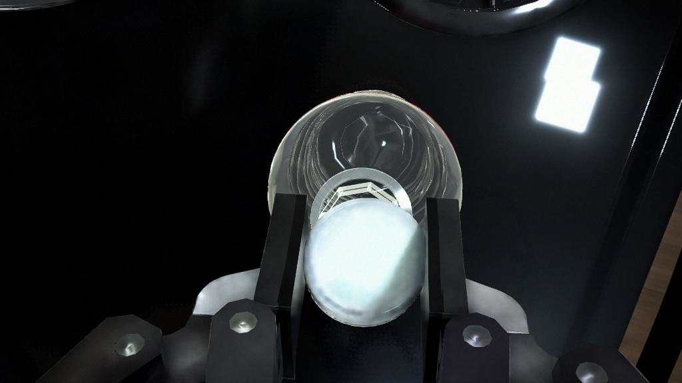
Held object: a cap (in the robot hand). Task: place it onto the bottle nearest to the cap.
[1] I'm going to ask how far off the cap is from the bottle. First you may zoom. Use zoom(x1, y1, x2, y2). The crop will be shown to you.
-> zoom(260, 123, 520, 383)
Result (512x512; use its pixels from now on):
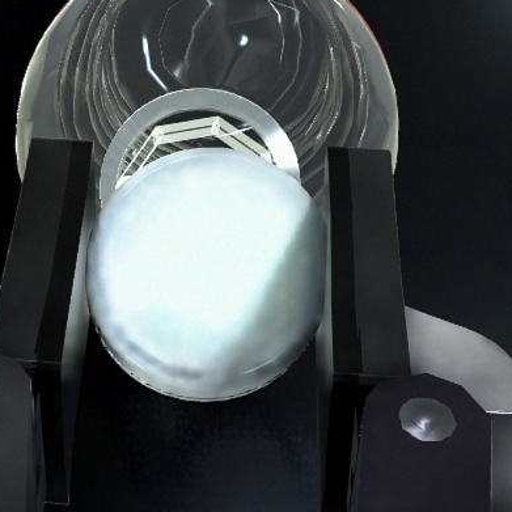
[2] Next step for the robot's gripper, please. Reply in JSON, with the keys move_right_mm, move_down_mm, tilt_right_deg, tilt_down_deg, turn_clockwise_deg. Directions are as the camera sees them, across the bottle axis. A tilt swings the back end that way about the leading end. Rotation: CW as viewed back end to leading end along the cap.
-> {"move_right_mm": -2.2, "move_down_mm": -2.9, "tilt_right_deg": -2, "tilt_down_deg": 26, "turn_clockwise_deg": 0}
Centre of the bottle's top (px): (198, 207)
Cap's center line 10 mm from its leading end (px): (206, 265)
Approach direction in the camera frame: [0.07, -0.17, 0.98]
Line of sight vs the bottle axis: 13 degrees
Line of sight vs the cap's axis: 10 degrees
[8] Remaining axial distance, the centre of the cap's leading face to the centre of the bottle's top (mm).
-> Unclear when looking along the axis: about 22 to 42 mm. A look from the side would settle it.
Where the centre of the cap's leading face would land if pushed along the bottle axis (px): (214, 227)
